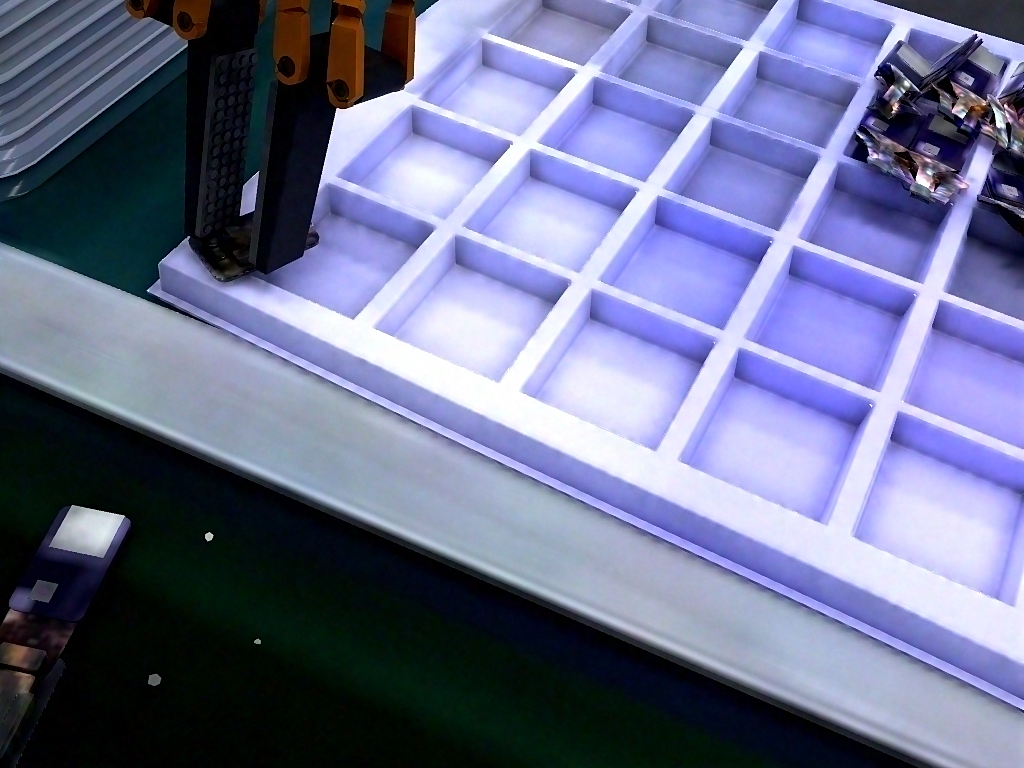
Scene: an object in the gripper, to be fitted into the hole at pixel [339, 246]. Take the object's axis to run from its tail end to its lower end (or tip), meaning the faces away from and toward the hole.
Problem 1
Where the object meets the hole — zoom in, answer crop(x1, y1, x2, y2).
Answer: crop(0, 0, 600, 600)
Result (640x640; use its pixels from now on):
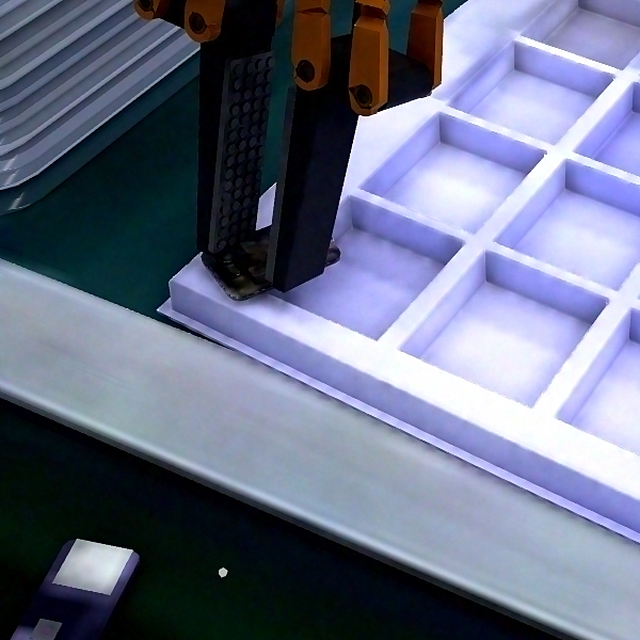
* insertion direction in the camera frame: [-0.07, 0.67, 0.74]
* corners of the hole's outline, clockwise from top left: (251, 285), (349, 194), (467, 241), (377, 340)
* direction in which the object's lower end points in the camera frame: [-0.07, 0.65, 0.76]
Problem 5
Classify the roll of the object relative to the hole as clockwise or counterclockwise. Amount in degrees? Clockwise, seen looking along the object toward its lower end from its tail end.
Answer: clockwise, 25.8°
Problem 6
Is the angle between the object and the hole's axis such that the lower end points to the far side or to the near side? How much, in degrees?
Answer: far side, 1.4°
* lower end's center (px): (271, 257)
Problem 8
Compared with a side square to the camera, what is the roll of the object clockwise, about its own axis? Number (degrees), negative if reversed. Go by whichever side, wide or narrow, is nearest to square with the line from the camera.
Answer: -22.7
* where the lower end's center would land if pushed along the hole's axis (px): (272, 262)
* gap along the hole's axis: 2.1 mm
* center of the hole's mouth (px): (362, 263)
